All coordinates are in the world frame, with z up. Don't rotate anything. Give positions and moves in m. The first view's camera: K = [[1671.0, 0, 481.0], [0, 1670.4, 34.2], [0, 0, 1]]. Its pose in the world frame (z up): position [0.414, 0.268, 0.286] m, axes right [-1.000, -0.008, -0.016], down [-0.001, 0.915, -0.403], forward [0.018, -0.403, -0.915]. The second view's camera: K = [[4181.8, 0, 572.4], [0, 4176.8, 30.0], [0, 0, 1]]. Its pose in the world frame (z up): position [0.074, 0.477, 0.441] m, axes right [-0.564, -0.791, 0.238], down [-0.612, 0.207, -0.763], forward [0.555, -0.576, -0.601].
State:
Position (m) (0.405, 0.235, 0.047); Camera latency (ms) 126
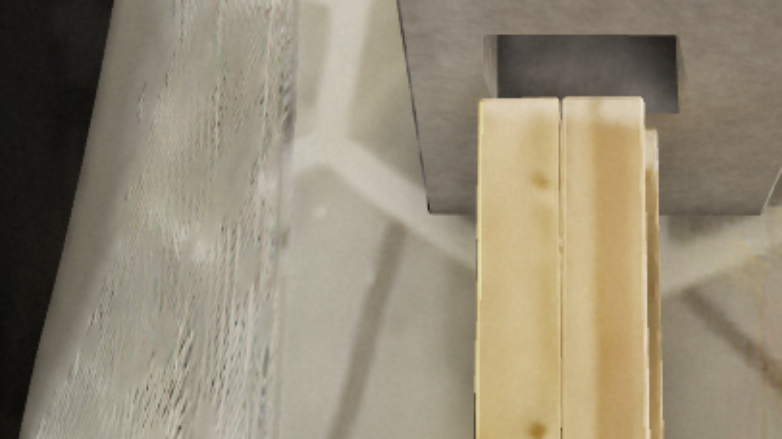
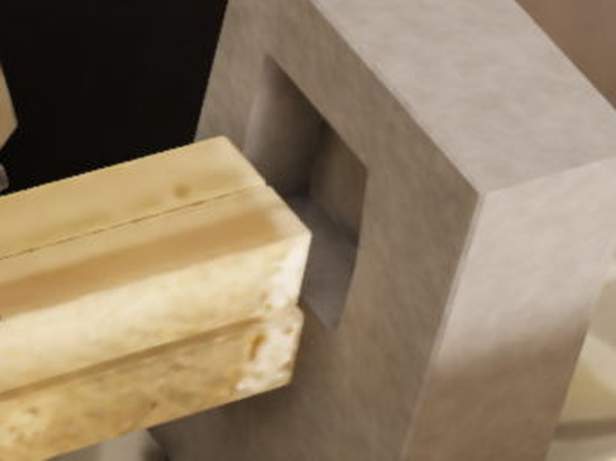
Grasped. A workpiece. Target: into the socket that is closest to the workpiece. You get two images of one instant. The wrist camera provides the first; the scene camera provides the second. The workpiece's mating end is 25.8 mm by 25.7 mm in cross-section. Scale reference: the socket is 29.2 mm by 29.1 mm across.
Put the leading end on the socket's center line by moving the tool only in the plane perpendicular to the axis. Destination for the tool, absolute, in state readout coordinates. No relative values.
(0.403, 0.235, 0.060)
